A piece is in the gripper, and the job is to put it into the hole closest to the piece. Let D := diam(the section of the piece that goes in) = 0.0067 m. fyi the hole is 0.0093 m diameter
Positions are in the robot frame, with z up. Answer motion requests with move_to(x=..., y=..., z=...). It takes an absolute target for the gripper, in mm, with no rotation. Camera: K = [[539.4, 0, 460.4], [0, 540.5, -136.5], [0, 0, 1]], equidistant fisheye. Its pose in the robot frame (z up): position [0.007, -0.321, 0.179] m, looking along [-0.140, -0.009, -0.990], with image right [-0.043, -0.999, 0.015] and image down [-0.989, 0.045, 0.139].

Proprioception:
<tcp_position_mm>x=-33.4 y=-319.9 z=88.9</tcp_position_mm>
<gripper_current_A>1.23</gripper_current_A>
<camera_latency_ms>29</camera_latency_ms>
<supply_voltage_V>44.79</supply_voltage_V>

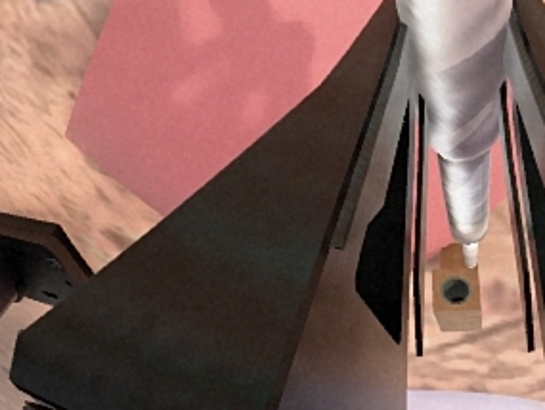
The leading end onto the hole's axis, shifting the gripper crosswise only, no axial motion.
move_to(x=-36.3, y=-314.2, z=95.9)
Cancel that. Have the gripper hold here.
move_to(x=-33.4, y=-319.9, z=88.9)
